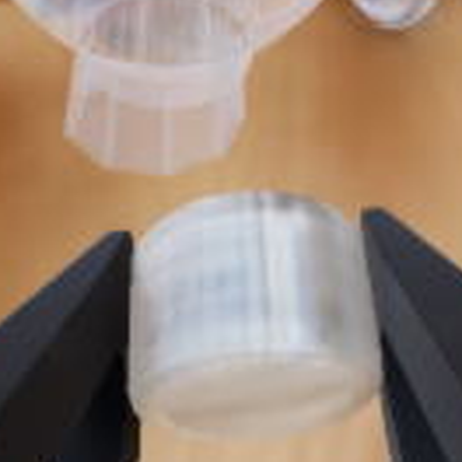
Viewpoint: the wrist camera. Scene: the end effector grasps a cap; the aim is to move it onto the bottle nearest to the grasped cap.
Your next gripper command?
Shift the cap 12 mm to the left and 6 mm nearer to the camera. Then guide it straight on.
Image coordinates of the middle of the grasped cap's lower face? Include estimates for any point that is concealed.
[249, 246]
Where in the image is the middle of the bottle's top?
[154, 126]
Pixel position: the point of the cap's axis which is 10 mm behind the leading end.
[253, 321]
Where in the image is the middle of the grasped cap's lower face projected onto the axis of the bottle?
[151, 225]
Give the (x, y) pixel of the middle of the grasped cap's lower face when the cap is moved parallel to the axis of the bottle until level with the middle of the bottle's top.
[243, 150]
